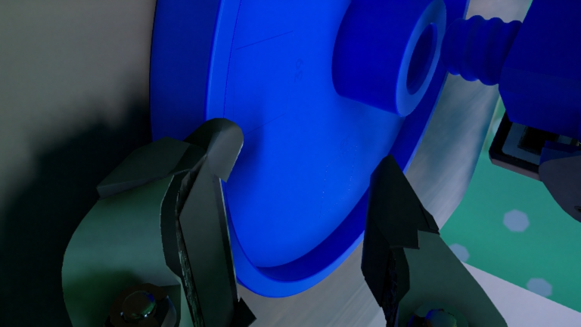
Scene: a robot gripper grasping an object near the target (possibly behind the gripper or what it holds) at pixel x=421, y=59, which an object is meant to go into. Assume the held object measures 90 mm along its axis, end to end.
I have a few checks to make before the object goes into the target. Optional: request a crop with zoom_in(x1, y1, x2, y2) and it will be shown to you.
zoom_in(271, 0, 581, 310)
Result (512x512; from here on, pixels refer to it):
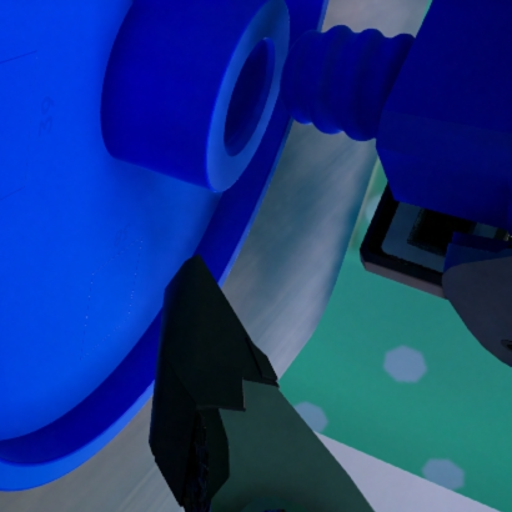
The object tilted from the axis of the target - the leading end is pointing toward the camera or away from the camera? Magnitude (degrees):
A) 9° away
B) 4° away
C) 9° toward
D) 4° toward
A
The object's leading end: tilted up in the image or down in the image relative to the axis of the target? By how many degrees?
Down, 3°
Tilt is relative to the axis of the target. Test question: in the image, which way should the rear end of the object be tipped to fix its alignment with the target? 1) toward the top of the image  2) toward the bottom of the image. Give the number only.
2
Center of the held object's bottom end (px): [296, 71]
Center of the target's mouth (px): [249, 98]
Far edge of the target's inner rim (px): [265, 101]
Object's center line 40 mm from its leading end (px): [497, 109]
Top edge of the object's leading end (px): [308, 29]
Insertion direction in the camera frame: [-0.83, -0.34, 0.45]
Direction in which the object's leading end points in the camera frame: [-0.75, -0.31, 0.58]
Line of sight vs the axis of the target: 73°
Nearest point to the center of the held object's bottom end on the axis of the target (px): [283, 107]
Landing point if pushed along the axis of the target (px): [262, 63]
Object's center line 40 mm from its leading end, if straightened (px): [497, 120]
